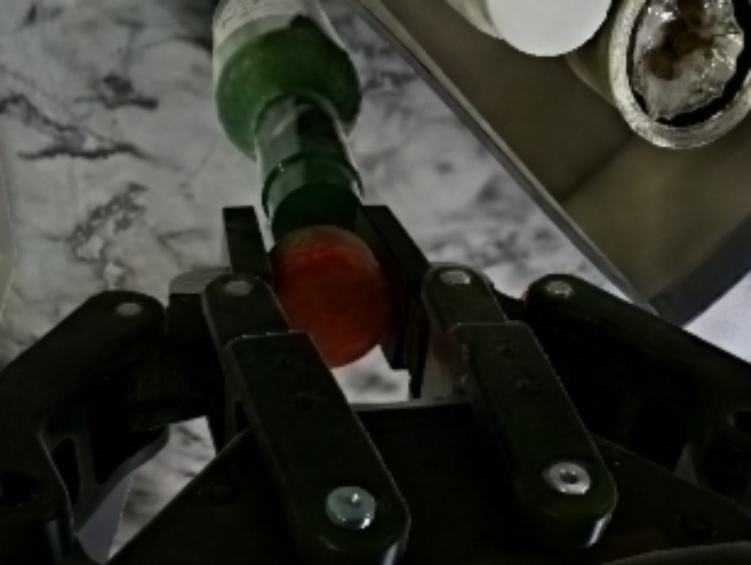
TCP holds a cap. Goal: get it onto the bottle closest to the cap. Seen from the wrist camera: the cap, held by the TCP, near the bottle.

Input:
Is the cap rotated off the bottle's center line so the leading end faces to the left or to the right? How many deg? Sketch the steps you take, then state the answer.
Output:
Leading end at (316, 281)
10 mm back along its center line: (326, 303)
If it were straight, that would be at (322, 309)
The difference has a component of 5.0 px to the right
At about 5.01 px/mm, that's 5.0 / 5.01 = 1.0 mm
Its tail end leans asin(1.0 / 10) = 6° that way, so its leading end points to the left
=> 6 deg left
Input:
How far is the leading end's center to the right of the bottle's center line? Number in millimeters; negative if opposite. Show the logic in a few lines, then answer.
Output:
Leading end at (316, 281), bottle at (319, 225)
Gap along the axis ≈ 20.3 mm
Pushed straight on, it lands at (306, 231)
Its miss has a component of 14.1 px to the left
Scale that way ≈ 4.29 px/mm
Offset = 14.1 / 4.29 = 3.3 mm
=> -3.3
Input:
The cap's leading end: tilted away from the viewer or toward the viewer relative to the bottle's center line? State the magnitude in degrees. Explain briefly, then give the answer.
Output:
Leading end at (316, 281)
10 mm back along its center line: (326, 303)
If it were straight, that would be at (322, 309)
The difference has a component of 4.5 px toward the viewer
At about 3.97 px/mm, that's 4.5 / 3.97 = 1.1 mm
Its tail end leans asin(1.1 / 10) = 6° that way, so its leading end points away from the viewer
=> 6 deg away
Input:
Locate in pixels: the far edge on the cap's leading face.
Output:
(328, 331)
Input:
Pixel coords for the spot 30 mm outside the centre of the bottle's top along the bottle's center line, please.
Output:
(337, 302)
